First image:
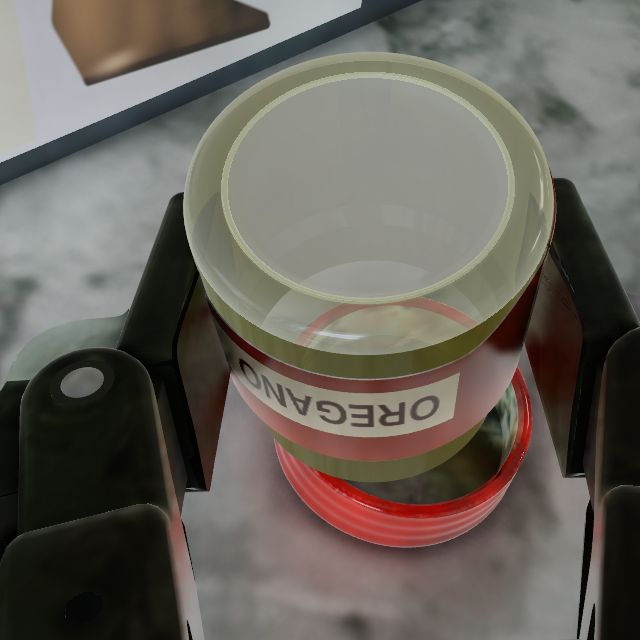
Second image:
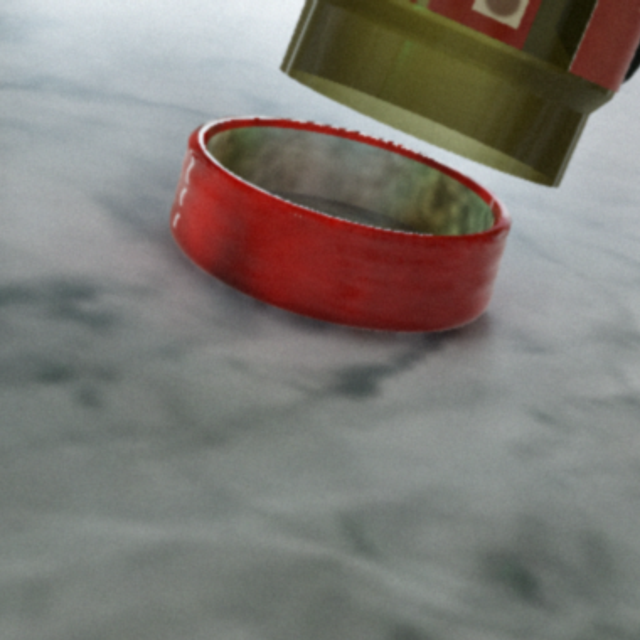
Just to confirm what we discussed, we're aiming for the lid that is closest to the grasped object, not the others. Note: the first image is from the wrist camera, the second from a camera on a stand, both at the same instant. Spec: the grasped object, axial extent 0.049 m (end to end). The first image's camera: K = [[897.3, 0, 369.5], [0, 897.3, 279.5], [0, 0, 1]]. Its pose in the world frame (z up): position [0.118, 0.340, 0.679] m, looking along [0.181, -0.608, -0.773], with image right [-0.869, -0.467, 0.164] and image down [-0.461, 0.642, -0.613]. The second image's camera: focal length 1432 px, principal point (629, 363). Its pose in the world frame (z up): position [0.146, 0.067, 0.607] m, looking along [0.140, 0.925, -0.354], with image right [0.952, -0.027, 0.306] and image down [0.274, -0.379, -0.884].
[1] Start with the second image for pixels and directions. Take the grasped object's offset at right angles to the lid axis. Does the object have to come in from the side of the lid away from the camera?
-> Yes

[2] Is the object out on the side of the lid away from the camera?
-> Yes

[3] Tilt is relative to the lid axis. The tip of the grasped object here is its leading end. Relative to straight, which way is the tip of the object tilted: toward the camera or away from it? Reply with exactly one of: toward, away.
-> toward

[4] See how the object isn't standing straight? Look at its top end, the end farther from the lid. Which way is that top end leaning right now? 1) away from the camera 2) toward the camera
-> 1

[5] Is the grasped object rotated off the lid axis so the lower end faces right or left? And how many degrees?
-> Left, 7°

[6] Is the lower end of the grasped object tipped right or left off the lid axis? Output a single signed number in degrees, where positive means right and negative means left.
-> -7
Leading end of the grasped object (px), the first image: (373, 363)
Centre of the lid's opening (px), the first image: (409, 394)
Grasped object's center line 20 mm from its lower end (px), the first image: (371, 300)
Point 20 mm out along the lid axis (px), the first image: (434, 327)
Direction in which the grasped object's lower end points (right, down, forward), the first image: [0.02, 0.53, 0.85]
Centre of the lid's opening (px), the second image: (356, 173)
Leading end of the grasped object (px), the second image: (422, 128)
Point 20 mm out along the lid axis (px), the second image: (393, 30)
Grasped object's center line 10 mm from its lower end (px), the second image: (450, 59)
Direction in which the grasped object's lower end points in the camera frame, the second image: [-0.40, 0.90, 0.16]
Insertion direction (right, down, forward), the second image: [-0.31, 0.88, 0.35]
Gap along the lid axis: 7.8 mm
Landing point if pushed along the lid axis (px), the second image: (407, 182)
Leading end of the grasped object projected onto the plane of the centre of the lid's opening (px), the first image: (365, 388)

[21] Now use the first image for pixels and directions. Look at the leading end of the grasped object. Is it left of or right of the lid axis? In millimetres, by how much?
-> Left, 7.2 mm

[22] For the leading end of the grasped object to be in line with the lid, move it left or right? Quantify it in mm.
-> Right, 7.2 mm
